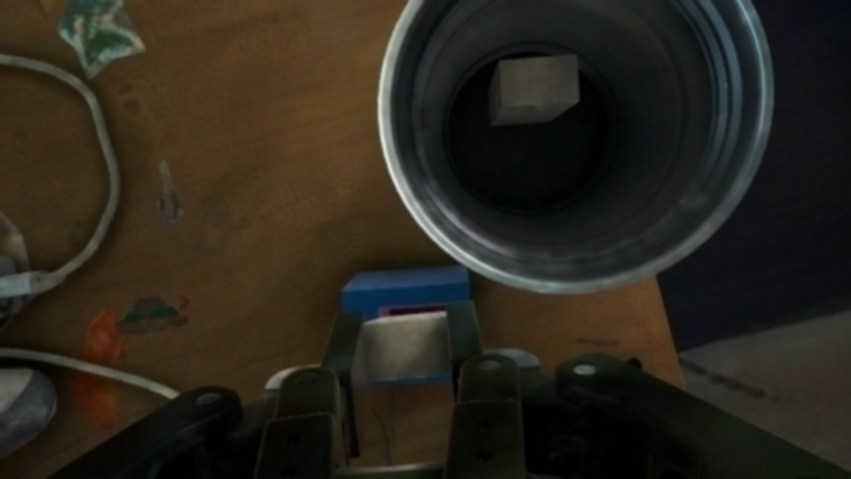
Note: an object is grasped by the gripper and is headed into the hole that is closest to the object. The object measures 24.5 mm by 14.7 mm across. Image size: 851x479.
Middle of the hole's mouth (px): [419, 329]
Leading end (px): [418, 334]
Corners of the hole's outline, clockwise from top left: [381, 309], [452, 304], [456, 348], [385, 353]
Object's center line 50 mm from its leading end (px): [411, 343]
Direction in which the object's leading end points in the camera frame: [0.03, 0.08, 1.00]
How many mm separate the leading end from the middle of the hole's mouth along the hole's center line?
Can't tell exactly when looking along the axis: probably 0 to 15 mm. A look from the side would help.
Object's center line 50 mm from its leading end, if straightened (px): [409, 374]
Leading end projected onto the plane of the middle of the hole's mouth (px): [419, 329]
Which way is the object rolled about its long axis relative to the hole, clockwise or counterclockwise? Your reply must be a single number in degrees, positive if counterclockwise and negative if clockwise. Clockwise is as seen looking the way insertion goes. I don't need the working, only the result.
1
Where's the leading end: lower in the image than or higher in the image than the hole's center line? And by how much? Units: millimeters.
0 mm
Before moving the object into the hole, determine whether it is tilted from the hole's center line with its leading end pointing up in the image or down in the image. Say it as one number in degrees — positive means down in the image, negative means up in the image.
10
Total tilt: 10 degrees
